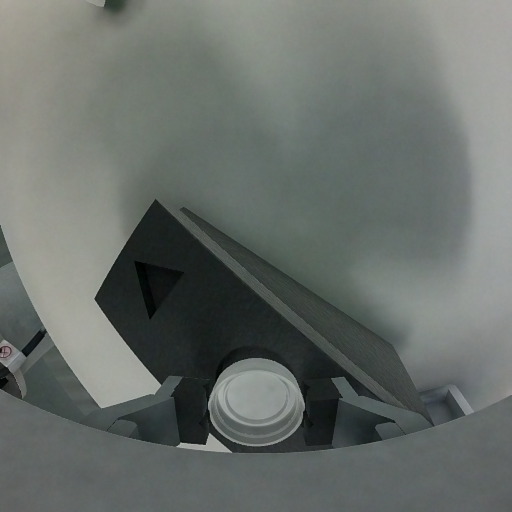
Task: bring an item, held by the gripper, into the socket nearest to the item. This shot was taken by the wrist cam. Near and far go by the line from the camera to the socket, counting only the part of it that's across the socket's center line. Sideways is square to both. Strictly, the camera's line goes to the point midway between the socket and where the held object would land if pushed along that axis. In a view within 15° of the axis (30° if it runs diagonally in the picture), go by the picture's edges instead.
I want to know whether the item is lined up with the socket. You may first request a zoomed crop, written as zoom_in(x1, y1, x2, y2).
zoom_in(170, 290, 350, 470)
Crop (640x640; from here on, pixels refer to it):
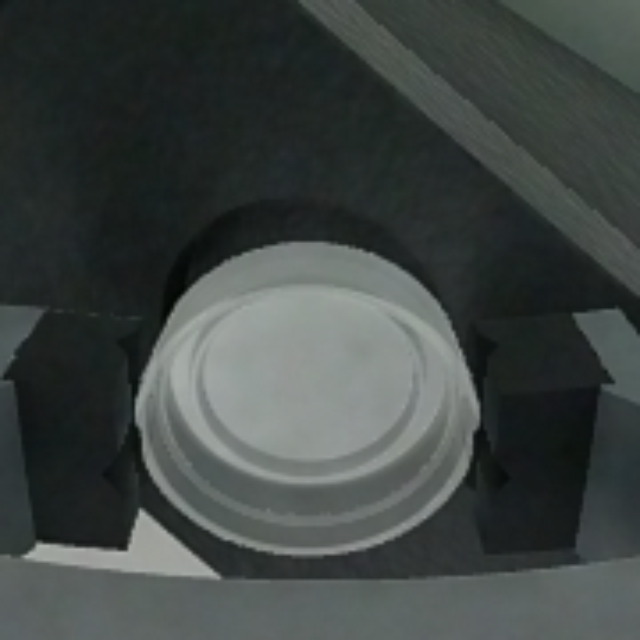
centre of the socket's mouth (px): [300, 338]
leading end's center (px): [308, 372]
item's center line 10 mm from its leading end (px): [307, 423]
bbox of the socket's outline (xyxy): [162, 198, 450, 463]
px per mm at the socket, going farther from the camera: 7.9
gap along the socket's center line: 4 mm
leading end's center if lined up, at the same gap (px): [288, 354]
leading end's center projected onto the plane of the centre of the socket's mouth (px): [318, 356]

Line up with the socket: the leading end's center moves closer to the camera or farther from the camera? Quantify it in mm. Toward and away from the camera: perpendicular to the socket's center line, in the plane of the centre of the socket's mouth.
closer, 1 mm

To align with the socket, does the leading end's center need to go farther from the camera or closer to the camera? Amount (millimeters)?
closer, 1 mm

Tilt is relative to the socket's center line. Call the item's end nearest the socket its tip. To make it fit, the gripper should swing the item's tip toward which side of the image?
Right

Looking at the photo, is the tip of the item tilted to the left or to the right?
To the left.
